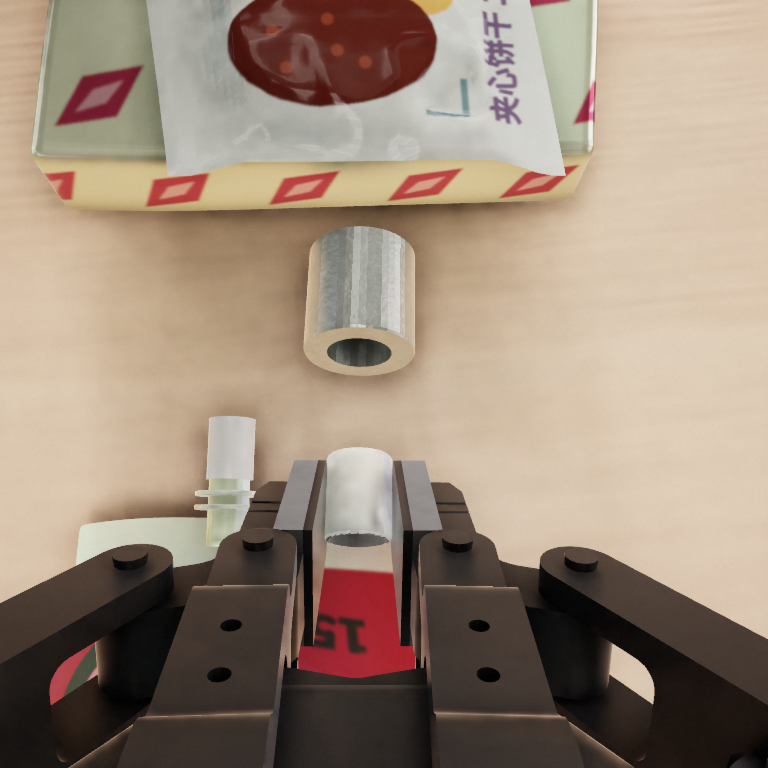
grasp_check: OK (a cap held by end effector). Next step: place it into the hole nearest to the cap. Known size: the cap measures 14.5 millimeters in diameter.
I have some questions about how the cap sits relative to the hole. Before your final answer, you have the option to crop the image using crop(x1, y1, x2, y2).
crop(170, 270, 520, 620)
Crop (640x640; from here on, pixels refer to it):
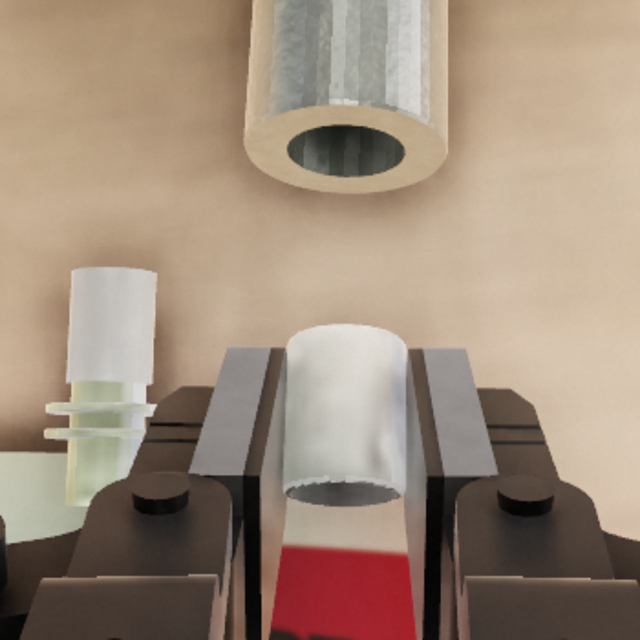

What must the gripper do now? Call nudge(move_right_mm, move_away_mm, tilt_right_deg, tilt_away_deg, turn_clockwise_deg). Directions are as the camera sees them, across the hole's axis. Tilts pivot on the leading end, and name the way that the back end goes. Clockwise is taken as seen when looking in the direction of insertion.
nudge(-0.8, 1.9, -1, 1, 0)
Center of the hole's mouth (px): x=346, y=152
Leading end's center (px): x=346, y=342
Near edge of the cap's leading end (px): x=347, y=321
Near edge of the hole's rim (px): x=346, y=124
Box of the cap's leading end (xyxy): [286, 321, 406, 360]
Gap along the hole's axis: 26.6 mm
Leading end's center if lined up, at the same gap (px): x=339, y=346
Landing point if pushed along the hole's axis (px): x=352, y=145
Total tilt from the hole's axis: 1 degree
